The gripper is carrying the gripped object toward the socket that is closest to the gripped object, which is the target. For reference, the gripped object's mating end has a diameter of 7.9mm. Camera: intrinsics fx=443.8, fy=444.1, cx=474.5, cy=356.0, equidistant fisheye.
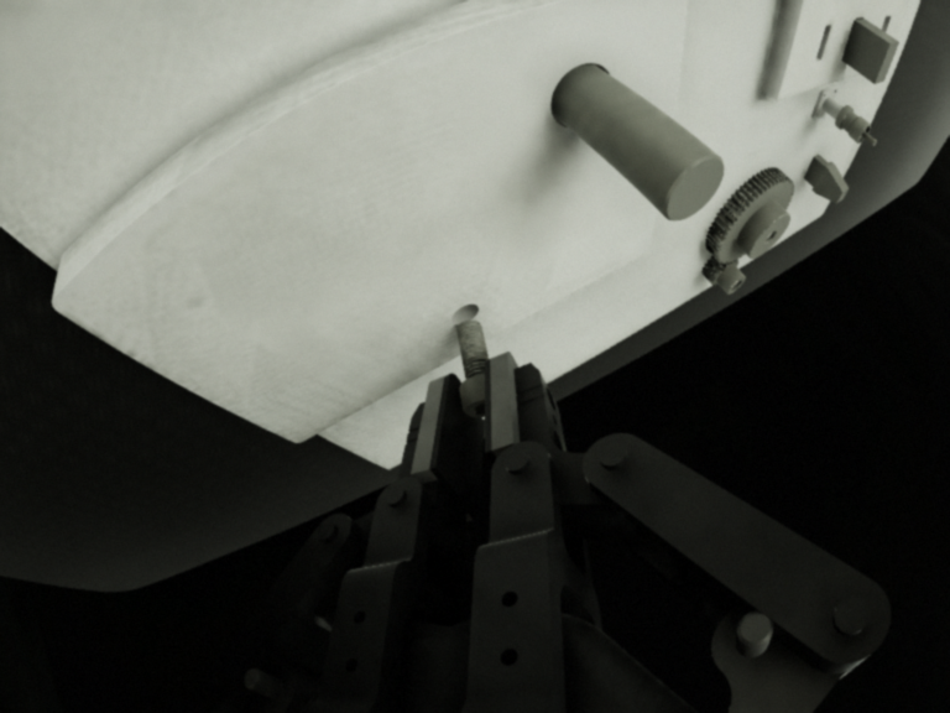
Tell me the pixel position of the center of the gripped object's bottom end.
[469, 327]
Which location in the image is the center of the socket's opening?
[465, 314]
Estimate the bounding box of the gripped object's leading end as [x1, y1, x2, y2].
[456, 319, 481, 334]
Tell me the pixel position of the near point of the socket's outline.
[461, 308]
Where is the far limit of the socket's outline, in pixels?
[469, 321]
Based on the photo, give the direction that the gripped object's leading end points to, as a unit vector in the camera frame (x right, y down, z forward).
[-0.17, -0.85, 0.50]
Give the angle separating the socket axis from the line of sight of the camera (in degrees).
58 degrees
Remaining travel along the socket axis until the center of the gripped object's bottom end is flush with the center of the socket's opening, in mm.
3 mm
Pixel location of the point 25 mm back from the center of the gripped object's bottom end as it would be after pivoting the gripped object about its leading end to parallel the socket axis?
[507, 393]
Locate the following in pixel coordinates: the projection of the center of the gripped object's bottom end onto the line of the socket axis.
[469, 321]
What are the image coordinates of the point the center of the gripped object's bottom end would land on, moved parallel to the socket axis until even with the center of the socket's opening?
[465, 321]
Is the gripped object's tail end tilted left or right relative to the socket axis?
Left
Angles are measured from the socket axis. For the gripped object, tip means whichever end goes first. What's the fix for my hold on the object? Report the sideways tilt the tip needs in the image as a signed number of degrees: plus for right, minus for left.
-16°
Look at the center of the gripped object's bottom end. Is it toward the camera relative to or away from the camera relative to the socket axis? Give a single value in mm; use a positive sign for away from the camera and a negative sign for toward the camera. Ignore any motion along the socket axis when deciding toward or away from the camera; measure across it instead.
3
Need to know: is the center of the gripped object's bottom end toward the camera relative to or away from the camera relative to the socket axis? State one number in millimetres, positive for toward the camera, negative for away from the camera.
-3
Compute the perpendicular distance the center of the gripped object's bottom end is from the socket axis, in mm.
3 mm
